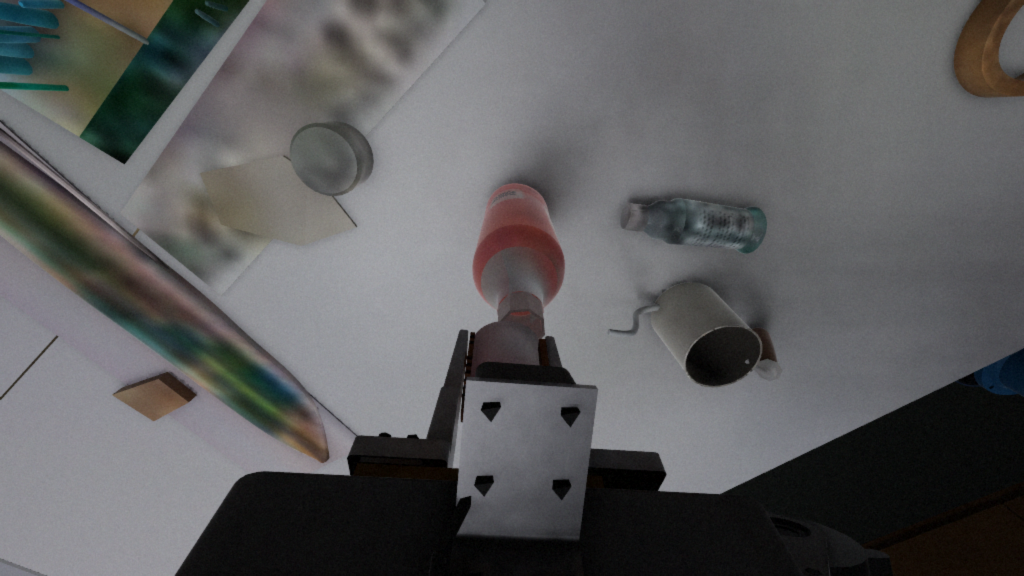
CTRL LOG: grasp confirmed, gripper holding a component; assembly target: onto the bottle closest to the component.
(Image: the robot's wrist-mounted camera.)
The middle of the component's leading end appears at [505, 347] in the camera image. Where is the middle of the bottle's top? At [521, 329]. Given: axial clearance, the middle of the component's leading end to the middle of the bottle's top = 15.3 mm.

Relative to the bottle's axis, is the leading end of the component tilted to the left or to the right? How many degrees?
0°
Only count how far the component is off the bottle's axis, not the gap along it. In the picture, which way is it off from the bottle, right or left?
left
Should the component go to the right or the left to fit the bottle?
It should go to the right.
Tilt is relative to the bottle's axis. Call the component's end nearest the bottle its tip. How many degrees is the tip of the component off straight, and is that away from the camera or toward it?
8°, toward the camera
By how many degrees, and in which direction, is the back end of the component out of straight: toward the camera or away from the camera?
8°, away from the camera
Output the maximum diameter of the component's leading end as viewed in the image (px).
68 px
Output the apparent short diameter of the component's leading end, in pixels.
51 px
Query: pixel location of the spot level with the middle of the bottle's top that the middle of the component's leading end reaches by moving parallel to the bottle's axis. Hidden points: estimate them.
[505, 329]
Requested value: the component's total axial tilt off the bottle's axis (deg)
8°
